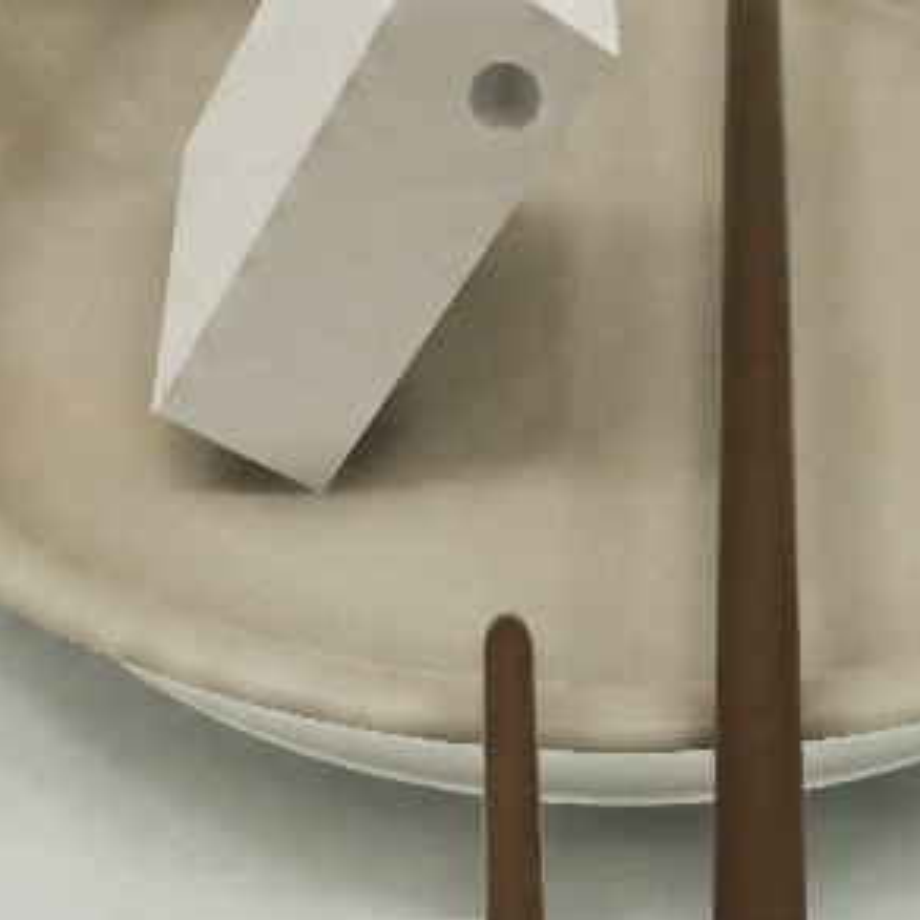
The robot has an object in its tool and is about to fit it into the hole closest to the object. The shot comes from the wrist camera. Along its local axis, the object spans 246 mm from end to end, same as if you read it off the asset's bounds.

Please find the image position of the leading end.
x=507, y=623
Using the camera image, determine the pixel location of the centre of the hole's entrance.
x=505, y=98
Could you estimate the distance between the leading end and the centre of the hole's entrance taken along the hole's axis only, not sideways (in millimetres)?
67.1 mm
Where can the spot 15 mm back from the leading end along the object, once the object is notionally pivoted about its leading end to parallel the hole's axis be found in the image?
x=508, y=758
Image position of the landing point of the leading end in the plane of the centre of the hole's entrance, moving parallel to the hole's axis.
x=503, y=144
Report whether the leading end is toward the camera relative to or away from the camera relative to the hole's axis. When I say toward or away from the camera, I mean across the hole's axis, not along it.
Away
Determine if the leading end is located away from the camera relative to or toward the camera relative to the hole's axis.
Away
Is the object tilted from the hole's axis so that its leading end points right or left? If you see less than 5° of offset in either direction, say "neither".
neither
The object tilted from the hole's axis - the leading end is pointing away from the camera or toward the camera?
Toward
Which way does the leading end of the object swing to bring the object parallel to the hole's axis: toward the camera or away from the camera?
Away
